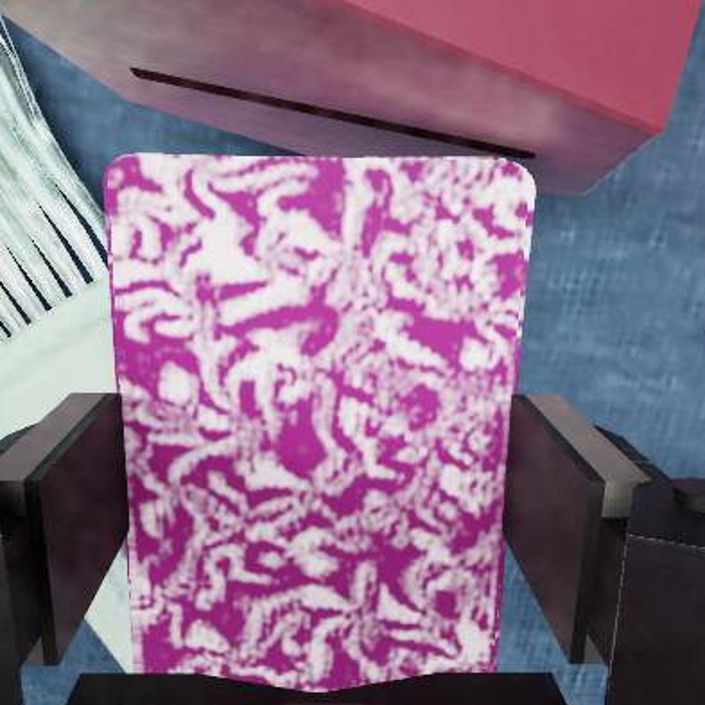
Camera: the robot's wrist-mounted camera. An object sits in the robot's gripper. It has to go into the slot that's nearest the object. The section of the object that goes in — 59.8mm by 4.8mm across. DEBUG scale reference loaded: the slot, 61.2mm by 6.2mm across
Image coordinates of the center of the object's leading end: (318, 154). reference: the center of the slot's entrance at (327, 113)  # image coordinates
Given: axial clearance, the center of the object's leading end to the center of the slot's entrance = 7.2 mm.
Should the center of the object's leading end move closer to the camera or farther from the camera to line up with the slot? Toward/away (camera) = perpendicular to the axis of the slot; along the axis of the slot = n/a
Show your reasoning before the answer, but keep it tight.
Leading end at (318, 154), slot at (327, 113)
Gap along the axis ≈ 7.2 mm
Pushed straight in, it lands at (330, 100)
Its miss has a component of 12.8 px closer to the camera
Scale that way ≈ 1.58 px/mm
Offset = 12.8 / 1.58 = 8.1 mm
Answer: Farther
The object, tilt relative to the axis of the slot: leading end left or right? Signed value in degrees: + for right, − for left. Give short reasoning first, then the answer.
Leading end at (318, 154)
50 mm back along its center line: (316, 496)
If it were straight, that would be at (242, 500)
The difference has a component of 73.7 px right
At about 6.65 px/mm, that's 73.7 / 6.65 = 11.1 mm
Its rear end leans asin(11.1 / 50) = 13° that way, so its leading end points left
Answer: -13
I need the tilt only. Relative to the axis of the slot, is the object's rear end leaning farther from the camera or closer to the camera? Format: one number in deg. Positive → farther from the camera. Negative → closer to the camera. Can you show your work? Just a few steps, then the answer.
If it were straight, the object would be seen about 81° from end-on
It's seen about 87° from end-on
Its rear end leans 87 - 81 = 6° farther from the camera, so its leading end points closer to the camera
Answer: 6
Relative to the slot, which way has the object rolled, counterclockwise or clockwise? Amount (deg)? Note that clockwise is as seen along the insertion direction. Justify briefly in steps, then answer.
Across its leading end, its midline runs from (113, 152) to (523, 156)
Matched to the slot, that would run from (123, 154) to (528, 154)
So it's rolled about 9° clockwise
Answer: Clockwise, 9°
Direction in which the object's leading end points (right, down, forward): [0.01, -0.96, -0.27]
